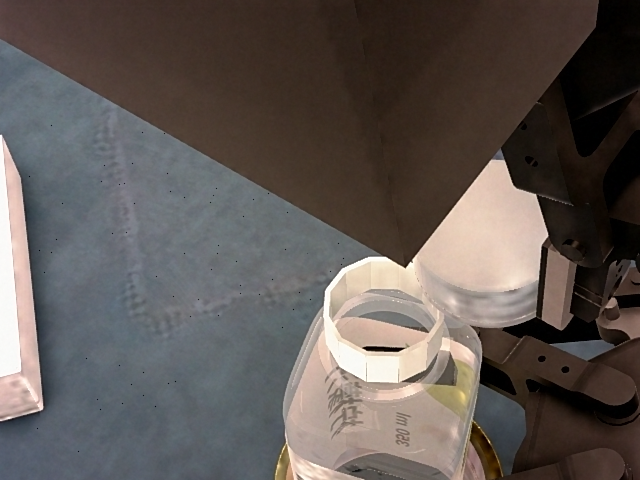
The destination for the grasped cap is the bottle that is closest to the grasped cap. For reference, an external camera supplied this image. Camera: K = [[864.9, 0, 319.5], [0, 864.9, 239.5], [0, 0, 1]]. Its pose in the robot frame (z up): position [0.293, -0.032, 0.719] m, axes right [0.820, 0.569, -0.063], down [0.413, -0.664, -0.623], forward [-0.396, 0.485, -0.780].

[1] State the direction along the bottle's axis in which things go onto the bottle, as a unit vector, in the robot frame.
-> [0.00, 0.00, -1.00]
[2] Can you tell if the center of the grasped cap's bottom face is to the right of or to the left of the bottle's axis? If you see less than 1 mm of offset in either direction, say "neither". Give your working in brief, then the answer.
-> Lower end at (490, 259), bottle at (383, 304)
Gap along the axis ≈ 20.3 mm
Pushed straight on, it lands at (484, 302)
Its miss has a component of 99.9 px right
Scale that way ≈ 3.56 px/mm
Offset = 99.9 / 3.56 = 28.1 mm
Final answer: right
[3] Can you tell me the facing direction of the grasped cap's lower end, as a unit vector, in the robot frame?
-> [0.03, 0.16, -0.99]
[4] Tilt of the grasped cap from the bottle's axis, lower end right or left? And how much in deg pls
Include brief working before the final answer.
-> Lower end at (490, 259)
10 mm back along its center line: (490, 239)
If it were straight, that would be at (494, 235)
The difference has a component of 3.9 px left
At about 3.99 px/mm, that's 3.9 / 3.99 = 1.0 mm
Its upper end leans asin(1.0 / 10) = 6° that way, so its lower end points right
Final answer: right, 6 deg
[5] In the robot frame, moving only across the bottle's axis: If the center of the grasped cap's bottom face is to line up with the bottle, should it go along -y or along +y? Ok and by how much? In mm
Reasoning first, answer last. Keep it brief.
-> Move right ≈ -28.0 mm, along [0.89, 0.45, 0.00]
Move to the far side ≈ -3.4 mm, along [-0.45, 0.89, 0.00]
y: -28.0 × 0.45 + -3.4 × 0.89 = -15.6 mm
Final answer: -y, 15.6 mm
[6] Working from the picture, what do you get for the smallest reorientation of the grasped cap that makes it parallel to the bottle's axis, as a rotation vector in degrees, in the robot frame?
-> [-9, 2, 0]
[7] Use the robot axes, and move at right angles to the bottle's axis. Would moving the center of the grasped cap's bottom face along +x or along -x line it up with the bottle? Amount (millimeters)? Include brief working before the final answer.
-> Move right ≈ -28.0 mm, along [0.89, 0.45, 0.00]
Move to the far side ≈ -3.4 mm, along [-0.45, 0.89, 0.00]
x: -28.0 × 0.89 + -3.4 × -0.45 = -23.4 mm
Final answer: -x, 23.4 mm
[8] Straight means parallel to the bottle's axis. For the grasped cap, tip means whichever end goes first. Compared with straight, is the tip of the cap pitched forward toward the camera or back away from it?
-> The tip is pitched back away from the camera.
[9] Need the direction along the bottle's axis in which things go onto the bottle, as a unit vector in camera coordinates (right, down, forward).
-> [0.06, 0.62, 0.78]
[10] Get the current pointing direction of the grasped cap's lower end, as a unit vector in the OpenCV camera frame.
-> [0.18, 0.52, 0.83]
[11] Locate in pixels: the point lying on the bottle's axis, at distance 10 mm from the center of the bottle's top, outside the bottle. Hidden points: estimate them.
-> (383, 284)
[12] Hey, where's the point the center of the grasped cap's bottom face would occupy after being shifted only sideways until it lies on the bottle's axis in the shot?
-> (383, 261)
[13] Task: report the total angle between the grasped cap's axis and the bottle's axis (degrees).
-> 9 deg
